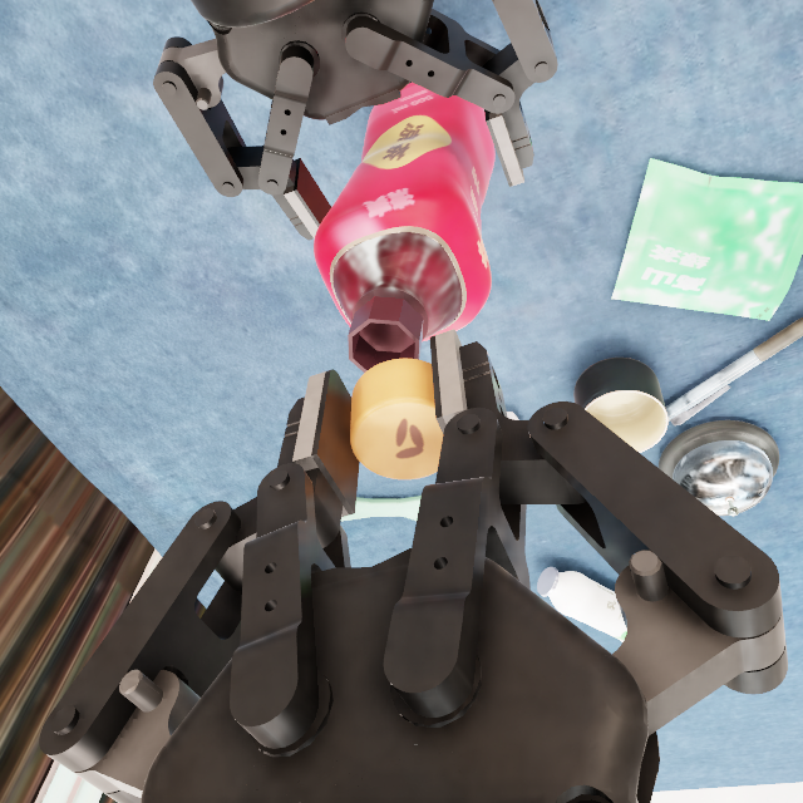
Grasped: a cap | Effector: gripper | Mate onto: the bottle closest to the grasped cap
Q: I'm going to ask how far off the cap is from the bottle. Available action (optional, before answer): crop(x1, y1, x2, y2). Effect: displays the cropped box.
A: crop(290, 250, 520, 480)
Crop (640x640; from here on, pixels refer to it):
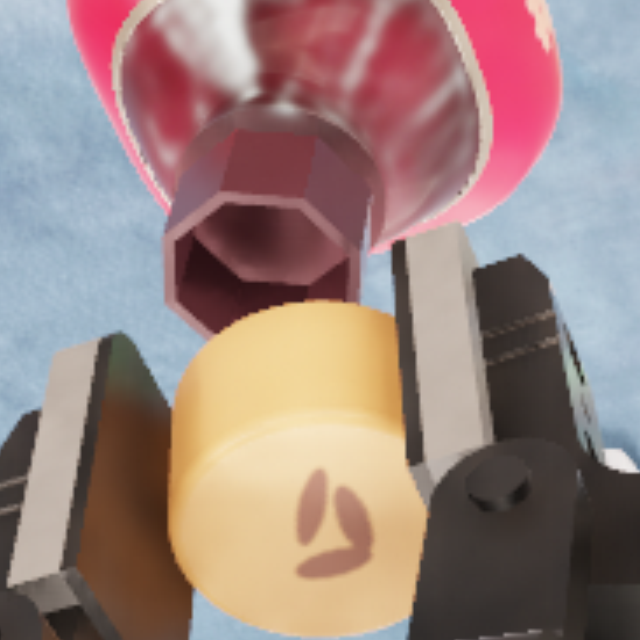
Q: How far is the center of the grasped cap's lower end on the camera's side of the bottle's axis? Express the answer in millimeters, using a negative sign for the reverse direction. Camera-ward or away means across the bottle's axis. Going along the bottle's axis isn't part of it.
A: 7
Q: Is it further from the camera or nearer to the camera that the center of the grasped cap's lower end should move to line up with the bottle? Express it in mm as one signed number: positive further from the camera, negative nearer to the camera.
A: 7
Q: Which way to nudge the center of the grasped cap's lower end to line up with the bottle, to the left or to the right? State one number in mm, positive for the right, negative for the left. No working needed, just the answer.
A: -9
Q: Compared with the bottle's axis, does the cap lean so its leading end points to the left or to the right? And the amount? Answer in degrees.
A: 7° left
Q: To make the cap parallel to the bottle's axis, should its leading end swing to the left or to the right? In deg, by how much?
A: 7° right
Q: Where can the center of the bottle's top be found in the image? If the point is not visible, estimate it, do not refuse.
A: (261, 278)
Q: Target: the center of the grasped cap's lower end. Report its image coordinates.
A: (320, 418)
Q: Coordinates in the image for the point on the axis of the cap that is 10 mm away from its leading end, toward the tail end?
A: (322, 481)
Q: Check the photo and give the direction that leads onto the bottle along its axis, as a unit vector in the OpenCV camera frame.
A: [0.11, -0.63, 0.77]
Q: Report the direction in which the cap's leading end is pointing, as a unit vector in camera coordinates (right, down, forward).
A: [-0.02, -0.63, 0.77]
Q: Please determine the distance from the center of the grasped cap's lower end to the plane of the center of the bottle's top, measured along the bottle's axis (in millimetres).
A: 32
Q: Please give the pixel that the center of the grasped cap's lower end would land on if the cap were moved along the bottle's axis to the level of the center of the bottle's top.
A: (350, 248)
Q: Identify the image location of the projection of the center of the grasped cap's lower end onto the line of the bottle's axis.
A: (221, 449)
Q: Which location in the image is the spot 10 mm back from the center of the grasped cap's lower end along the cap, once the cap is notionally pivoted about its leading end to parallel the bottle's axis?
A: (309, 481)
